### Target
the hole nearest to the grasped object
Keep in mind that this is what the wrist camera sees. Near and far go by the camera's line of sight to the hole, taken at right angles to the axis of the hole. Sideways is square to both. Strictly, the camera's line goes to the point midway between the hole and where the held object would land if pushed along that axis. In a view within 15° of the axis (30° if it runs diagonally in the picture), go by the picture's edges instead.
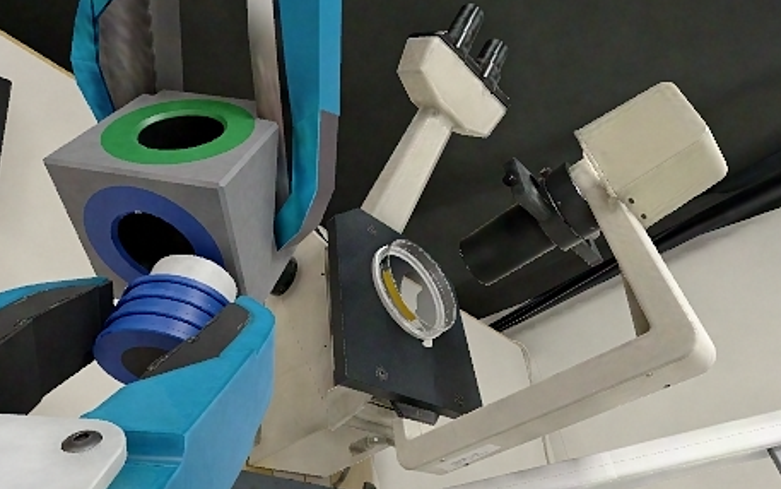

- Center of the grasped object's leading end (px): [196, 281]
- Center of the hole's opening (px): [154, 249]
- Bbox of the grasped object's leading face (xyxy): [153, 252, 237, 307]
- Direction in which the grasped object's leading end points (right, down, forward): [0.04, -0.70, 0.71]
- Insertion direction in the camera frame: [0.20, -0.62, 0.76]
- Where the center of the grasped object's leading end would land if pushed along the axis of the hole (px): [201, 275]

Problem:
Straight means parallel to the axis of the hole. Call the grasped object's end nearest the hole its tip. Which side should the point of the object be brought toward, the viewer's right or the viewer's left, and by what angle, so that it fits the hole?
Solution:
The viewer's right, 10°

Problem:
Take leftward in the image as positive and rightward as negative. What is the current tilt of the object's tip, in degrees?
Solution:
10°
